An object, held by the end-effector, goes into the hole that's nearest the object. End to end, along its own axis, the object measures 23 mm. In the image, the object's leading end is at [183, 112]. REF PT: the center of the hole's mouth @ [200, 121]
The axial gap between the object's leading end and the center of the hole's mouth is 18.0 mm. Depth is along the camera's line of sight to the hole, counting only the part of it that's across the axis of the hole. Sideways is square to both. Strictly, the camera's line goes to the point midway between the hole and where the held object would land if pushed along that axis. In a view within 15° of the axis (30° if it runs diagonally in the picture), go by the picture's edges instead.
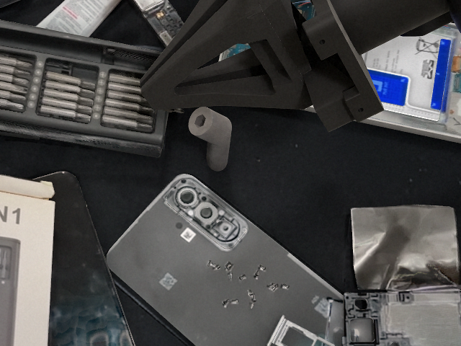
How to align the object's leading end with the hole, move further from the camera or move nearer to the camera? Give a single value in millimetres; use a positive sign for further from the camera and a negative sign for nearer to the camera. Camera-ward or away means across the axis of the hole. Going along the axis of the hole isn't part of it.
+4.0
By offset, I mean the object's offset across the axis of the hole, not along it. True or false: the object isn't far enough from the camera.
True
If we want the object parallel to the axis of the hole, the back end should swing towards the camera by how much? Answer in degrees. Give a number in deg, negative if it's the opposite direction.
-5
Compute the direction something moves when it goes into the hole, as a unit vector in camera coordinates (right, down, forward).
[0.60, 0.27, 0.75]
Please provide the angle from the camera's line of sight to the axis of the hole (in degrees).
44°
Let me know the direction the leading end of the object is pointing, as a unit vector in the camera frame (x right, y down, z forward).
[0.58, 0.15, 0.80]
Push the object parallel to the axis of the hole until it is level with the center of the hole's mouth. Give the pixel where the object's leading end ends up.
[205, 122]
